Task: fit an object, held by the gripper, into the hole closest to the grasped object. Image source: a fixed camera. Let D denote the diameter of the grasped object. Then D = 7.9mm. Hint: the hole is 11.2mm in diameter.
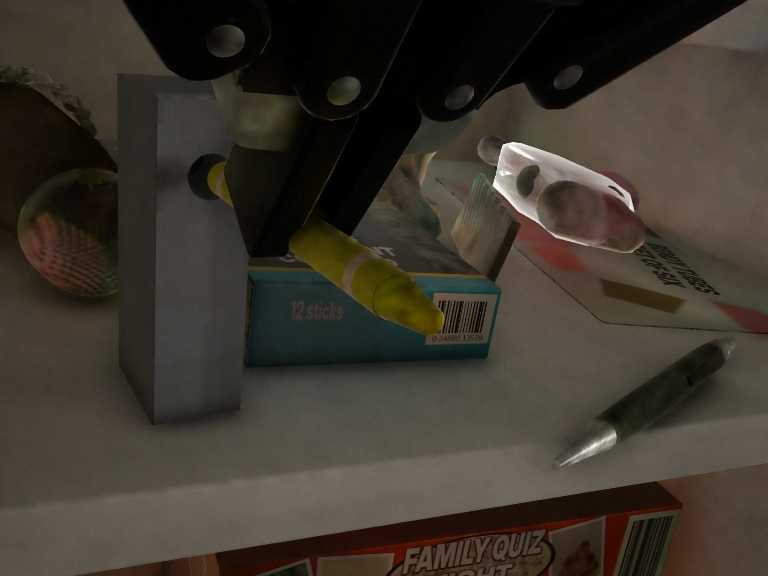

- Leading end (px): (221, 176)
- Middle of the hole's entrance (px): (211, 177)
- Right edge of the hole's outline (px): (234, 173)
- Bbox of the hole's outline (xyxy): [187, 153, 234, 200]
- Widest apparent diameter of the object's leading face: 33 px
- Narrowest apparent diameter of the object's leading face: 31 px
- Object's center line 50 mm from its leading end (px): (320, 244)
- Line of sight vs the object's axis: 24 deg
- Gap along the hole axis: 7 mm
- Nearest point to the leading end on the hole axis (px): (221, 184)
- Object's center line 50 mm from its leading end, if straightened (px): (320, 246)
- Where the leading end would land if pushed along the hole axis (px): (211, 169)
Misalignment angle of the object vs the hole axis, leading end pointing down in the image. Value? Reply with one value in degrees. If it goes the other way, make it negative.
0
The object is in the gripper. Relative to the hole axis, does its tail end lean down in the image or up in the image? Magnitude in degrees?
0 deg
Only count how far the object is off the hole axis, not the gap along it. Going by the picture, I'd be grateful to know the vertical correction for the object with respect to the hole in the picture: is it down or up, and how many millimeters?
Down, 2 mm
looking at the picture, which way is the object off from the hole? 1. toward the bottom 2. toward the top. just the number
2
